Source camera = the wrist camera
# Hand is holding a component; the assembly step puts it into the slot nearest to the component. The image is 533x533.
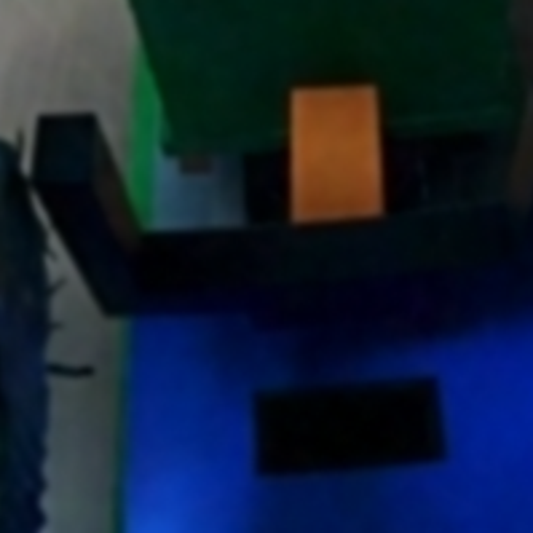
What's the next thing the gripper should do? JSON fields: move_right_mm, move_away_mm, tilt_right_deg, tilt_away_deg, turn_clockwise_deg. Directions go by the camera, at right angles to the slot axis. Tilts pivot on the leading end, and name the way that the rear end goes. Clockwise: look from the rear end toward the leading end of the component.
{"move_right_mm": 0.6, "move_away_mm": -14.8, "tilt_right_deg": 0, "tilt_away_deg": -1, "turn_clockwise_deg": 0}

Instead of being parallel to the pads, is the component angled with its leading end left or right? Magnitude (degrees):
Right, 0.6 degrees
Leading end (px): [331, 305]
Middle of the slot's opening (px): [348, 427]
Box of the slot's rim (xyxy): [260, 383, 438, 469]
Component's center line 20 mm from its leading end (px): [325, 238]
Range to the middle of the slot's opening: 13.7 cm

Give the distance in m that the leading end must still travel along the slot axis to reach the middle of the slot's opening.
Can't tell exactly from nearly end-on: probably 0.000 to 0.011 m. A side view would help.
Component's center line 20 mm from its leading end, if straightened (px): [324, 240]
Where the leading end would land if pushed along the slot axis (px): [333, 323]
